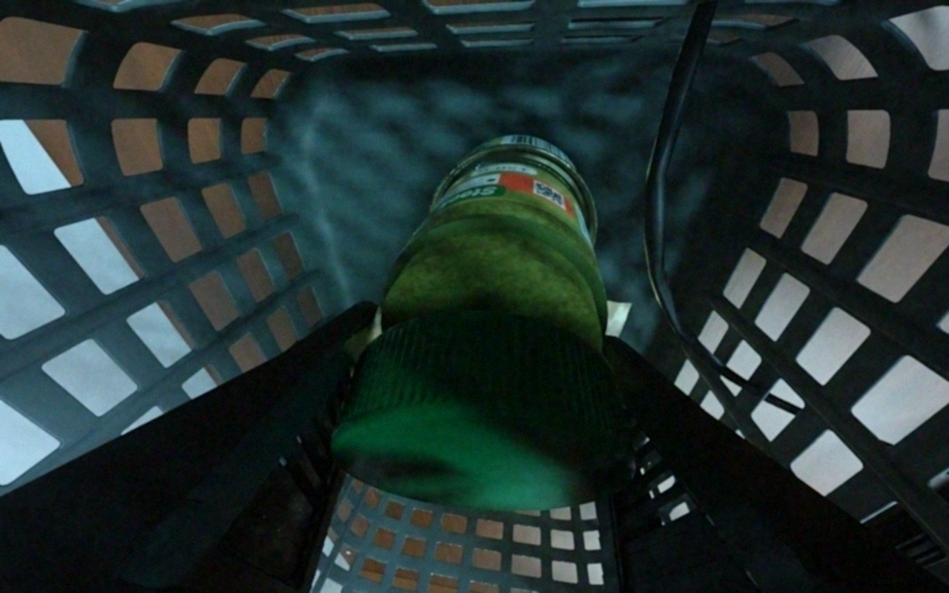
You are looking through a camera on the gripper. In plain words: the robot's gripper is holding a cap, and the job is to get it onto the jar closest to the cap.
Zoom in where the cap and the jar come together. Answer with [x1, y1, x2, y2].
[250, 170, 650, 570]
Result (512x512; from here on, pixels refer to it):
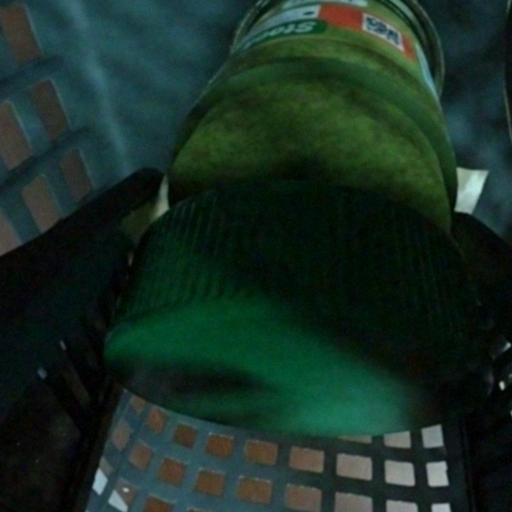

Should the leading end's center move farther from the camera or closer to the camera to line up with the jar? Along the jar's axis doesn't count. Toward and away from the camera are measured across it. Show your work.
Leading end at (298, 285), jar at (301, 229)
Gap along the axis ≈ 7.0 mm
Pushed straight on, it lands at (302, 260)
Its miss has a component of 30.3 px farther from the camera
Scale that way ≈ 3.23 px/mm
Offset = 30.3 / 3.23 = 9.4 mm
=> closer

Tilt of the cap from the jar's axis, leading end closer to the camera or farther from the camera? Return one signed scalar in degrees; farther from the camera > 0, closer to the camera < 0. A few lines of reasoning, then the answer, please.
Leading end at (298, 285)
20 mm back along its center line: (292, 392)
If it were straight, that would be at (282, 382)
The difference has a component of 9.7 px farther from the camera
At about 2.87 px/mm, that's 9.7 / 2.87 = 3.4 mm
Its rear end leans asin(3.4 / 20) = 10° that way, so its leading end points closer to the camera
=> -10

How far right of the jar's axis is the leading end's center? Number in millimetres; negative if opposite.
1.2

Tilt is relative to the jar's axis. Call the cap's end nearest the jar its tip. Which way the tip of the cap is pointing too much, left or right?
It points too much to the left.

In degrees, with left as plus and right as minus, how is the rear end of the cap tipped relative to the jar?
-6°
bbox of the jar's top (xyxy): [164, 100, 451, 315]
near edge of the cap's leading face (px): (320, 180)
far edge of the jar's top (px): (288, 312)
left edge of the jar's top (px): (165, 205)
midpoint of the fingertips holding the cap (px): (304, 204)
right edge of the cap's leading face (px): (455, 300)
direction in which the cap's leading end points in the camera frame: [0.07, -0.71, 0.70]
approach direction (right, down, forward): [0.15, -0.57, 0.81]
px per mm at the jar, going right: 4.8
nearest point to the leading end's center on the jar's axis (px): (297, 254)
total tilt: 11°
